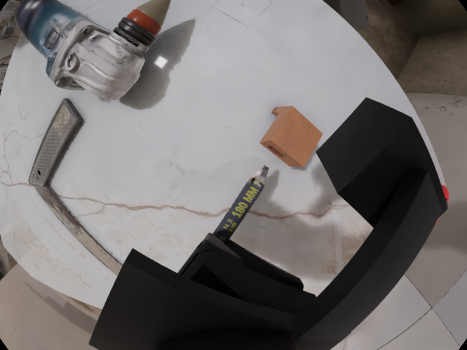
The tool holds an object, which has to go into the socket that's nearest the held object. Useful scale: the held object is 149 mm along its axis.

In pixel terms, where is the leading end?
[267, 166]
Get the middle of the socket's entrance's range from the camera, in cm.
15.5 cm
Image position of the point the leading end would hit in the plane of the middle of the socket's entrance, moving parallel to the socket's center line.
[276, 151]
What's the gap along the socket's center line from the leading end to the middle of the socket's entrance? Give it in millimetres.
14.0 mm
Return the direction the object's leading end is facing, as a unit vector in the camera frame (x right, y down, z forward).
[0.55, -0.84, 0.02]
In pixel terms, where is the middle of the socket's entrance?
[276, 151]
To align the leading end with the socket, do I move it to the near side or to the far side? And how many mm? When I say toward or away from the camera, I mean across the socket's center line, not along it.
Hard to tell from this view: somewhere between 6.0 mm to the near side and 7.0 mm to the far side. A closer look or another angle would help.
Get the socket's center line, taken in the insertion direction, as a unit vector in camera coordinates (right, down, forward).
[0.56, -0.83, 0.06]
